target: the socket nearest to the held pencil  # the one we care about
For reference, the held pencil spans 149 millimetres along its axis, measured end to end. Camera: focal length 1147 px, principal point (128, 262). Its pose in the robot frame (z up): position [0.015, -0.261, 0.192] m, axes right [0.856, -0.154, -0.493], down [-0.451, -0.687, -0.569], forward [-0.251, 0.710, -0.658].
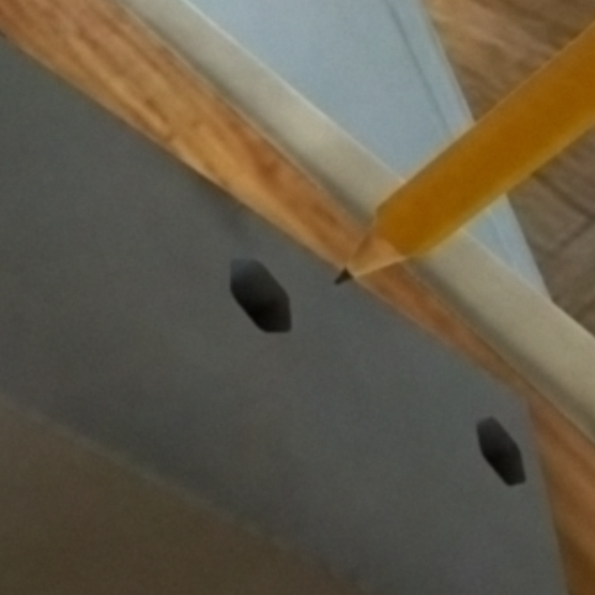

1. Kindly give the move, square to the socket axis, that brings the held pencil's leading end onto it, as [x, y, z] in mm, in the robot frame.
[-0.6, 2.5, 3.0]
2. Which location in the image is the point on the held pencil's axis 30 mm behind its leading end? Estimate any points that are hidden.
(515, 138)
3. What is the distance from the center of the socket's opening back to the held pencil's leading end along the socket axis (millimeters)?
9.8 mm
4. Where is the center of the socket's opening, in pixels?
(261, 295)
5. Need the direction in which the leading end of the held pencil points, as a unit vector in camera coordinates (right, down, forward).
[-0.53, 0.54, 0.66]
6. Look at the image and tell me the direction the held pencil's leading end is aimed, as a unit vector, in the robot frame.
[-0.86, 0.18, -0.48]
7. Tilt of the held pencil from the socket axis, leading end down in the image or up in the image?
Down
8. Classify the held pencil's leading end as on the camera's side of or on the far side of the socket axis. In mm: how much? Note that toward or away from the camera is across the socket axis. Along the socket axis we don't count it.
Far side, 0.5 mm
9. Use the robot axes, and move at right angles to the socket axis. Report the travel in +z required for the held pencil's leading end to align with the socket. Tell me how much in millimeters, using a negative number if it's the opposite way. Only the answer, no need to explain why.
3.0
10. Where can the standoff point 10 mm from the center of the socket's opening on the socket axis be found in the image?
(317, 257)
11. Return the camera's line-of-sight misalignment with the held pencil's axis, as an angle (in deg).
56°
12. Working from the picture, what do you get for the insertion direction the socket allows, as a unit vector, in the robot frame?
[-0.92, 0.18, -0.34]
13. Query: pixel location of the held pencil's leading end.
(335, 283)
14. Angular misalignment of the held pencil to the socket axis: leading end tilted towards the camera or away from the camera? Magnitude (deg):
Away, 6°
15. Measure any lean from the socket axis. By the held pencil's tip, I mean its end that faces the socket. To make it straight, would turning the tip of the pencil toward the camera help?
Yes
